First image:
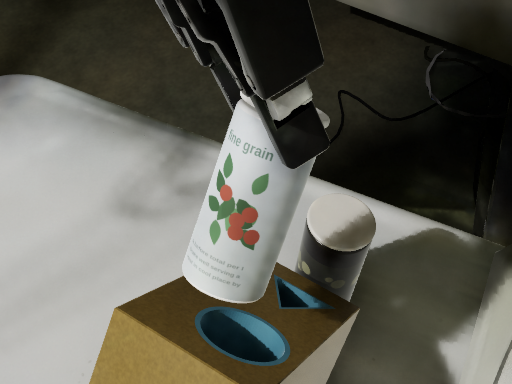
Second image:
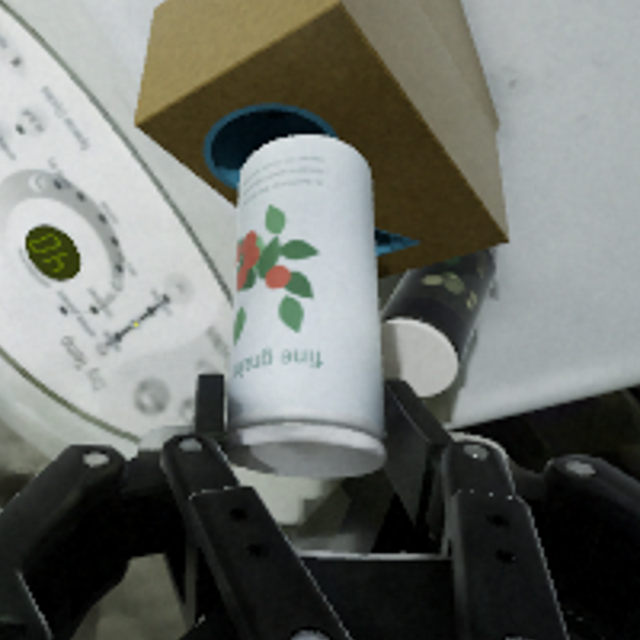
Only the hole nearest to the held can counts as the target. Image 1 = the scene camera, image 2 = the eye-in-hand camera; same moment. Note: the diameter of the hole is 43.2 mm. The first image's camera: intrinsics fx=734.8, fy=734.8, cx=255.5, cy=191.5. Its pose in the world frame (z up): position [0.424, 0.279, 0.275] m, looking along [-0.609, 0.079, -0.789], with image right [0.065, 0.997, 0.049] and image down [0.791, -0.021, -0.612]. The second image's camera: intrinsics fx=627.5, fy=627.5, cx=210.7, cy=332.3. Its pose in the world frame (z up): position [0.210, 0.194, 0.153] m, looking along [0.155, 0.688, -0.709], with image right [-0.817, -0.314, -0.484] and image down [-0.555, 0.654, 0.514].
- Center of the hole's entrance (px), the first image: [242, 334]
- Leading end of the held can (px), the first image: [222, 282]
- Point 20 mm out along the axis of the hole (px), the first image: [257, 299]
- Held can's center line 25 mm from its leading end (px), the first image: [239, 236]
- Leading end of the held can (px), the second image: [304, 177]
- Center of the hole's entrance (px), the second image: [271, 155]
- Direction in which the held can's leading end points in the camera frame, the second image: [0.08, -0.91, 0.41]
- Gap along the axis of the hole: 21 mm
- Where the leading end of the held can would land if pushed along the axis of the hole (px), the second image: [306, 125]
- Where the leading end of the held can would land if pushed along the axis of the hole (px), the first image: [207, 319]
